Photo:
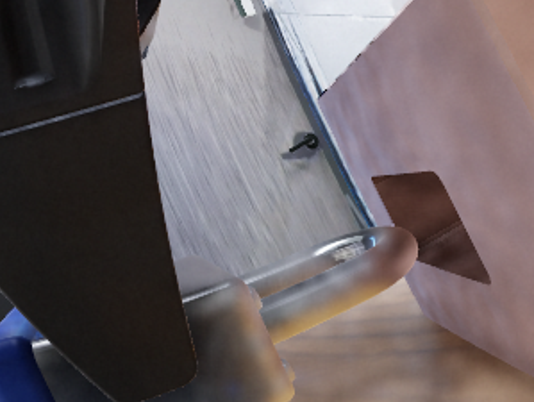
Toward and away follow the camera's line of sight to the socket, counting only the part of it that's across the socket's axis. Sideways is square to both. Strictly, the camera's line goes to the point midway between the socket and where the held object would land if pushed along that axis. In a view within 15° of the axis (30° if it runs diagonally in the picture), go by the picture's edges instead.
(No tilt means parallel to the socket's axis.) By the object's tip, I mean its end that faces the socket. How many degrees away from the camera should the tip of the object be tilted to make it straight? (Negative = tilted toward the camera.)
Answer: -13°
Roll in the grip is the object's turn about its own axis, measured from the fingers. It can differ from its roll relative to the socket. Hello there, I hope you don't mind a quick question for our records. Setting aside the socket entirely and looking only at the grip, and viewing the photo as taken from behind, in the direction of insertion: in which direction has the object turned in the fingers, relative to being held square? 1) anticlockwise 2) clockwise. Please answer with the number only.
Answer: 2
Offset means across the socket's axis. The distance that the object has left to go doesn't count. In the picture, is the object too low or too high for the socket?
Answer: It's too low in the picture.
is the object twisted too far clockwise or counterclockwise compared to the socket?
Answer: clockwise
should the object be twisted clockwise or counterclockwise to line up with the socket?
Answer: counterclockwise
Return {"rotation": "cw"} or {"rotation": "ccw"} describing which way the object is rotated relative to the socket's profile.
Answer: {"rotation": "cw"}
